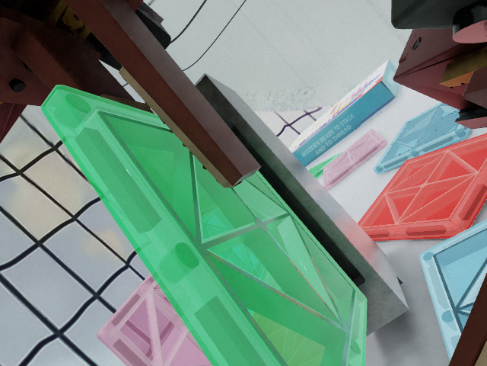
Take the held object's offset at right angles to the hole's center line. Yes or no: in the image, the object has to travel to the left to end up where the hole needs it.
Yes
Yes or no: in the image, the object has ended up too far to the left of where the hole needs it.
No
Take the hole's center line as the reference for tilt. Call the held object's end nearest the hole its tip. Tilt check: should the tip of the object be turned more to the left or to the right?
left
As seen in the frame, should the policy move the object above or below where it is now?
Above
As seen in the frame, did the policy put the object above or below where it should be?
Below
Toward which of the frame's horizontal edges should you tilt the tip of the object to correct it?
Toward the top edge
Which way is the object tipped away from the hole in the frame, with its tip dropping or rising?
dropping
